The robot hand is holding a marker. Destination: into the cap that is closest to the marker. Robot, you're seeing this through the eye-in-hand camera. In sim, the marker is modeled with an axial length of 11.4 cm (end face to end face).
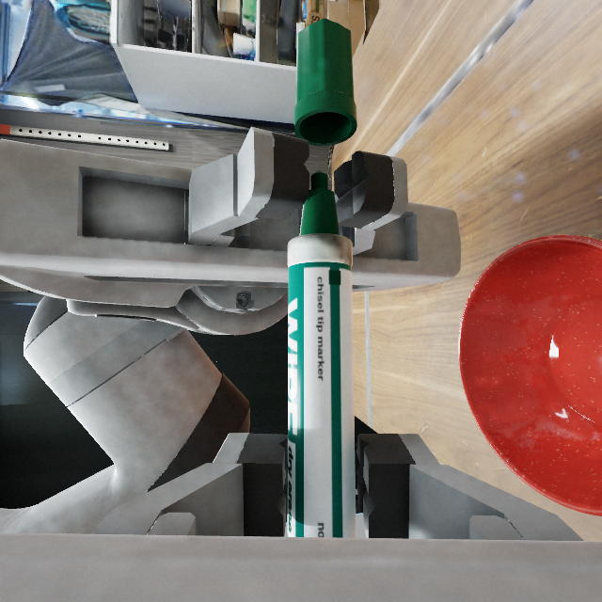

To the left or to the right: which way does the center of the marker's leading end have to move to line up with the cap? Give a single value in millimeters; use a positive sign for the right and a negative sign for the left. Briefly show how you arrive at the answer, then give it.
Leading end at [319, 169], cap at [325, 128]
Gap along the axis ≈ 13.4 mm
Pushed straight in, it lands at [318, 122]
Its miss has a component of 7.0 px to the left
Scale that way ≈ 3.62 px/mm
Offset = 7.0 / 3.62 = 1.9 mm
So: +1.9
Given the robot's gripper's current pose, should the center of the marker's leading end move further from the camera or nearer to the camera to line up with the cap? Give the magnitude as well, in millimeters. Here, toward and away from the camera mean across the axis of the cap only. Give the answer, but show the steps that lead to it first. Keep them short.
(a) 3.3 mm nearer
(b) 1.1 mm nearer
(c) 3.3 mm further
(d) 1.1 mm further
Leading end at [319, 169], cap at [325, 128]
Gap along the axis ≈ 13.4 mm
Pushed straight in, it lands at [318, 122]
Its miss has a component of 7.1 px nearer to the camera
Scale that way ≈ 2.17 px/mm
Offset = 7.1 / 2.17 = 3.3 mm
So: c
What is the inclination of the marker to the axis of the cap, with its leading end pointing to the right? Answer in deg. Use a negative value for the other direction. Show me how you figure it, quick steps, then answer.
Leading end at [319, 169]
50 mm back along its center line: [320, 357]
If it were straight, that would be at [323, 357]
The difference has a component of 2.6 px to the left
At about 3.94 px/mm, that's 2.6 / 3.94 = 0.7 mm
Its rear end leans asin(0.7 / 50) = 1° that way, so its leading end points to the right
So: +1
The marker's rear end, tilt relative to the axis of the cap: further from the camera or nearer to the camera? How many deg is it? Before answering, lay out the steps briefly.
If it were straight, the marker would be seen about 64° from end-on
It's seen about 63° from end-on
Its rear end leans 64 - 63 = 1° nearer to the camera, so its leading end points further from the camera
So: nearer, 1 degree
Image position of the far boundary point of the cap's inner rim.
[325, 143]
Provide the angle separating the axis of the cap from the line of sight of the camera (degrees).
58 degrees
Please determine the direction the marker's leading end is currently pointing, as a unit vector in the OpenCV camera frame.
[0.00, -0.99, 0.10]
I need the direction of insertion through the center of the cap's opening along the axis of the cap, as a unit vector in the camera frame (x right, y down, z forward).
[-0.01, -1.00, 0.10]
